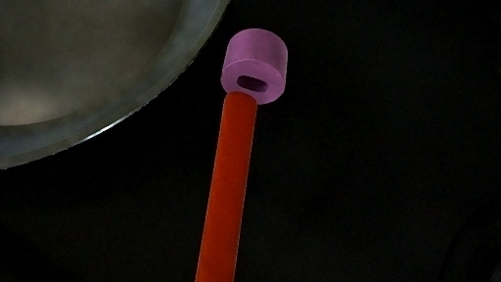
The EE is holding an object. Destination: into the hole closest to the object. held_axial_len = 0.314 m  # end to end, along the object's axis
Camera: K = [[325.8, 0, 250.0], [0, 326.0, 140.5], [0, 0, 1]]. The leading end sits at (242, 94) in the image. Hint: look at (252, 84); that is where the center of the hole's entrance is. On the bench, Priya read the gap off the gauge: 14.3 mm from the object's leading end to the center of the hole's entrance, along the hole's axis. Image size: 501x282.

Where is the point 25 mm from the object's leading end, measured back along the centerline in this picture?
(235, 136)
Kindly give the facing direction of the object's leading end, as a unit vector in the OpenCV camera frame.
[0.10, -0.85, 0.52]
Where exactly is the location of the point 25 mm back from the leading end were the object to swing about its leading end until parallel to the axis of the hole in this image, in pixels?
(234, 135)
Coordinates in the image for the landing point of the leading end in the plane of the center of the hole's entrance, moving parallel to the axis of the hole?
(245, 73)
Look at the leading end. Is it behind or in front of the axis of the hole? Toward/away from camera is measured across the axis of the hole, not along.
In front
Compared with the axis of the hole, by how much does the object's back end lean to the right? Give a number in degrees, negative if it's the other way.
1
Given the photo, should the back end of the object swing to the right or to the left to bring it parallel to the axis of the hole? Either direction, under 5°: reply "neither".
neither
